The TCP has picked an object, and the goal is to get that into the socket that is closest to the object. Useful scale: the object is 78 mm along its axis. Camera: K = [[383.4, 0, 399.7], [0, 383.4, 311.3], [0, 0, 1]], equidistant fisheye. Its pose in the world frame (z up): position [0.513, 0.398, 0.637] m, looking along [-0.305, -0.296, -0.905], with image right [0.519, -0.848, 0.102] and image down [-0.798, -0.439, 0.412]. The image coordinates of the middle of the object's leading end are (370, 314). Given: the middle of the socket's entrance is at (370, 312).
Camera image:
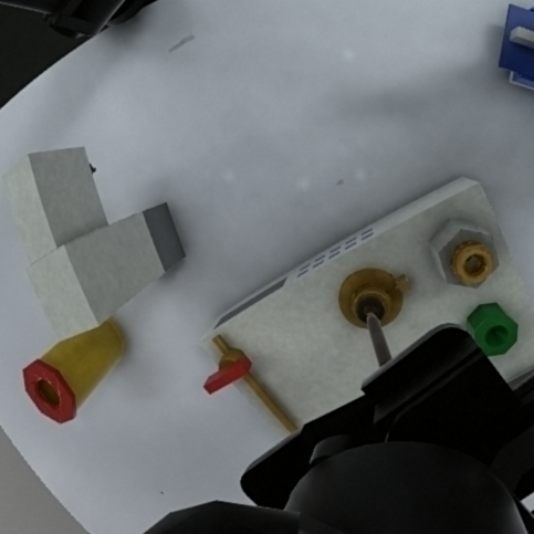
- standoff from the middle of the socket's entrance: 2.4 mm
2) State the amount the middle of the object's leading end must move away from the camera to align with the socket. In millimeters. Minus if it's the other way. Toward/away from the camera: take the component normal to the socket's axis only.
-0.5
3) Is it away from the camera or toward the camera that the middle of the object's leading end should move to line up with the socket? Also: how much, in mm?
0.5 mm toward
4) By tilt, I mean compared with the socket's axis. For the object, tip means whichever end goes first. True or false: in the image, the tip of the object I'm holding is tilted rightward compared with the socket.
False
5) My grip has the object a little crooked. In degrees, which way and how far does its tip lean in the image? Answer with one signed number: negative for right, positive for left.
6°
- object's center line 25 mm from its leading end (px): (376, 334)
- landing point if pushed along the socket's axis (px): (370, 313)
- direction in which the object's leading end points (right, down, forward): [-0.21, -0.44, 0.88]
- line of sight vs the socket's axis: 24 degrees
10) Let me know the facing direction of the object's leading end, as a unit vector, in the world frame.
[-0.03, 0.11, -0.99]
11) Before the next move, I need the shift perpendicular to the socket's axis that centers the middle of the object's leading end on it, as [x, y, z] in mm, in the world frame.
[0.4, 0.3, 0.0]
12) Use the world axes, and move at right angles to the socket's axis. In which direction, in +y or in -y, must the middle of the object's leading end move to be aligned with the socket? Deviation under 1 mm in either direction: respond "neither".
neither
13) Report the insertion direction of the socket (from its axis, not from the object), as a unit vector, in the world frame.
[0.00, 0.00, -1.00]
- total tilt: 6 degrees
